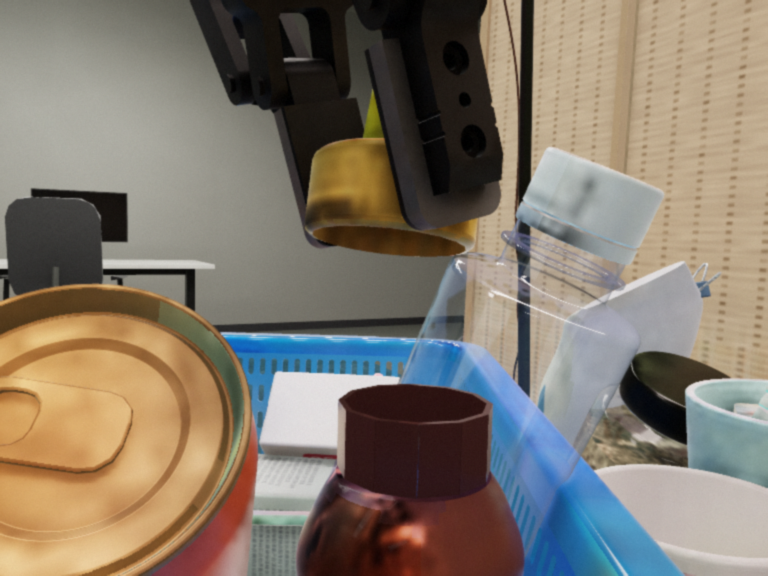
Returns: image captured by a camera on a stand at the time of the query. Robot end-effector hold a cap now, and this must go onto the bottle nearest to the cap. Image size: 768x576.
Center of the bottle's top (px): (415, 401)
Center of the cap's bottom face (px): (388, 242)
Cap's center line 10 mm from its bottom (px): (393, 202)
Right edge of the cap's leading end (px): (473, 251)
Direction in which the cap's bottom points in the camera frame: [-0.11, 0.99, -0.10]
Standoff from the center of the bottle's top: 36.0 mm
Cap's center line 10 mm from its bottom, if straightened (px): (390, 200)
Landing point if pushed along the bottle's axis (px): (385, 390)

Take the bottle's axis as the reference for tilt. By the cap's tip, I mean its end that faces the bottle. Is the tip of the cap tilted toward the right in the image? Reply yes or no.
no

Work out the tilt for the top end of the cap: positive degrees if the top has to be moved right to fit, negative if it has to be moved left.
-4°

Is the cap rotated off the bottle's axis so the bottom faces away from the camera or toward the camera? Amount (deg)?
Toward, 10 degrees

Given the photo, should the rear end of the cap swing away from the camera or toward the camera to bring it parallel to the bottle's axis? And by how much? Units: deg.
Toward, 10 degrees

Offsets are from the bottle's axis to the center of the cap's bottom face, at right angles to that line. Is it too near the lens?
No

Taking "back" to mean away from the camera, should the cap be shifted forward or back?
forward

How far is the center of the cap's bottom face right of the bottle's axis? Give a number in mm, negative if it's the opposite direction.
-7.2

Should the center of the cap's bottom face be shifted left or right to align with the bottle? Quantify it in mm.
Right, 7.2 mm
